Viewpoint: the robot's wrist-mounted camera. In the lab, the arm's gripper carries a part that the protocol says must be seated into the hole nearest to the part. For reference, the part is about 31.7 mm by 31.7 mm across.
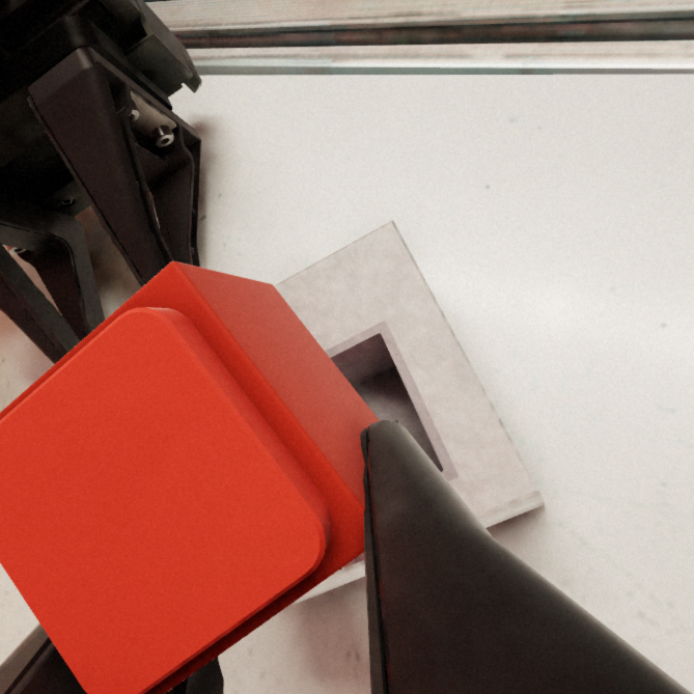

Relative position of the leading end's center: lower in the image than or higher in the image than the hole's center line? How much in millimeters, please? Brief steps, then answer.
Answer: Leading end at (257, 419), hole at (341, 429)
Gap along the axis ≈ 34.0 mm
Pushed straight in, it lands at (331, 452)
Its miss has a component of 25.3 px toward the bottom of the picture
Scale that way ≈ 4.7 px/mm
Offset = 25.3 / 4.7 = 5.4 mm
Answer: Lower, 5.4 mm

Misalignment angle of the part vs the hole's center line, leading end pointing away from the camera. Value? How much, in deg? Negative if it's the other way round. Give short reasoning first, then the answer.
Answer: Leading end at (257, 419)
30 mm back along its center line: (183, 470)
If it were straight, that would be at (137, 367)
The difference has a component of 72.1 px nearer to the camera
At about 6.85 px/mm, that's 72.1 / 6.85 = 10.5 mm
Its rear end leans asin(10.5 / 30) = 20° that way, so its leading end points further from the camera
Answer: 20

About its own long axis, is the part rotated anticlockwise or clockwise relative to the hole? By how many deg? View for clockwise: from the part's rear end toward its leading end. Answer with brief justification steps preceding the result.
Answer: Across its leading end, its midline runs from (199, 343) to (317, 499)
Matched to the hole, that would run from (215, 332) to (300, 509)
So it's rolled about 12° anticlockwise
Answer: Anticlockwise, 12°

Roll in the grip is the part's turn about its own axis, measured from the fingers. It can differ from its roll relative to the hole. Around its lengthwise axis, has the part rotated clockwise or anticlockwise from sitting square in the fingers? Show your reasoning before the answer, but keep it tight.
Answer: Across its leading end, its midline runs from (199, 343) to (317, 499)
Square in the fingers, that would run from (216, 332) to (299, 509)
So it's rolled about 13° anticlockwise
Answer: Anticlockwise

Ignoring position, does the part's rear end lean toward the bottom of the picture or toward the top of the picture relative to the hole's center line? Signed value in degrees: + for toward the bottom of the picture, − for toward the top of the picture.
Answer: 15

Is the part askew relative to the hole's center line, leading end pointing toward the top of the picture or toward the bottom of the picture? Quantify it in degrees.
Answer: Up, 15°
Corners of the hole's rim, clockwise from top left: (257, 394), (380, 332), (443, 470), (299, 533)
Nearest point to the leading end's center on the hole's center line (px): (271, 389)
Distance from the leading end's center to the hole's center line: 5.4 mm
